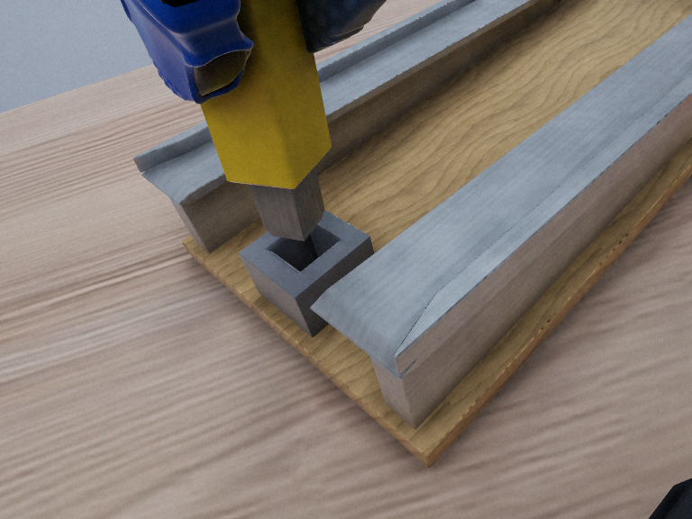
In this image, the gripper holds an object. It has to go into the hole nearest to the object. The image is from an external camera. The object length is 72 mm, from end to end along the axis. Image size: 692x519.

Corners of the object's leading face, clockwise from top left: (289, 214), (324, 218), (305, 243), (269, 237)
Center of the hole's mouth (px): (302, 244)
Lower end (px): (297, 228)

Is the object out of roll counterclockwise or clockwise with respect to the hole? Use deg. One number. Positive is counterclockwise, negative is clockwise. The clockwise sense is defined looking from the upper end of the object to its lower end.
24
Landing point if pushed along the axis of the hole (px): (308, 255)

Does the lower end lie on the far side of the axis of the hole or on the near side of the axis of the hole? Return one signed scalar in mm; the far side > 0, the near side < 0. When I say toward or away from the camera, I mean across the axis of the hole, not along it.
-5

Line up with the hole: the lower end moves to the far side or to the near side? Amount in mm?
Far side, 5 mm
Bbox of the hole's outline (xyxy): [267, 219, 338, 271]

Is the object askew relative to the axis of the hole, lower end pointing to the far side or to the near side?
Near side

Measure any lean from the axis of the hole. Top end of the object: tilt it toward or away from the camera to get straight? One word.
toward
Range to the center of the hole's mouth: 14.5 cm
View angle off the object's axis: 56°

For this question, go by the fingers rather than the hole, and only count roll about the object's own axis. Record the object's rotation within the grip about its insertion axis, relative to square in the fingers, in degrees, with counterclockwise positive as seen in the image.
+22°
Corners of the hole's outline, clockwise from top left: (267, 248), (306, 219), (338, 239), (298, 271)

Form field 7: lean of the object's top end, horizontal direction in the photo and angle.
Right, 5°

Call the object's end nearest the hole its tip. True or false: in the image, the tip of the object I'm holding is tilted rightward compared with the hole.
False
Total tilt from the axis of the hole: 7°
